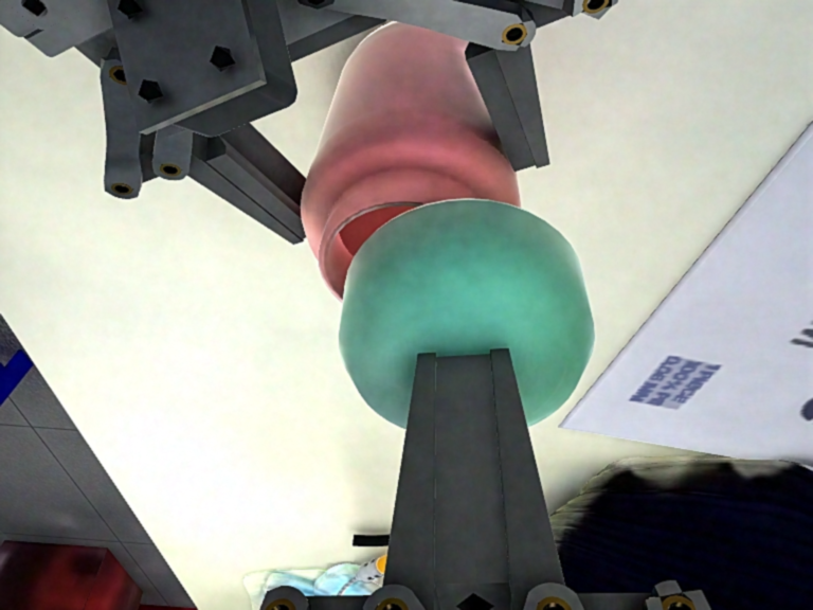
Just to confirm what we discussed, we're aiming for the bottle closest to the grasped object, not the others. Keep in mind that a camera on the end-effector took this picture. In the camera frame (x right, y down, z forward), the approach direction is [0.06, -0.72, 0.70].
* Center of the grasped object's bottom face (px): (461, 292)
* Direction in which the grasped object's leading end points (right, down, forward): [0.05, -0.67, 0.74]
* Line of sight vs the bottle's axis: 42°
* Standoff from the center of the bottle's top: 8.0 mm
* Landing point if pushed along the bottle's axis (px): (461, 275)

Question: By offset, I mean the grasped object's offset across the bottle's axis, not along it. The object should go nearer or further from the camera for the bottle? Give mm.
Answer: Nearer, 2.1 mm.

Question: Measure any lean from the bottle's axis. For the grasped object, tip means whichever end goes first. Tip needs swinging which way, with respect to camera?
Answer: Toward the camera.

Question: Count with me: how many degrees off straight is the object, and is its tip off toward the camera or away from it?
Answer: 4 degrees, away from the camera.

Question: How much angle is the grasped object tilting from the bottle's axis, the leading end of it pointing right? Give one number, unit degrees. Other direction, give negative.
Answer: -1

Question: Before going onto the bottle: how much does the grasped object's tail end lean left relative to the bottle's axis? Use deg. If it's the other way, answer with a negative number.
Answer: -1

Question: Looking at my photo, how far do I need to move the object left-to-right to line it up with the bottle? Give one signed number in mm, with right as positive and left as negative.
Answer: -18.4 mm

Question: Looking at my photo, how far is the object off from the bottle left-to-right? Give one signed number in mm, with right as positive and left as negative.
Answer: +18.4 mm
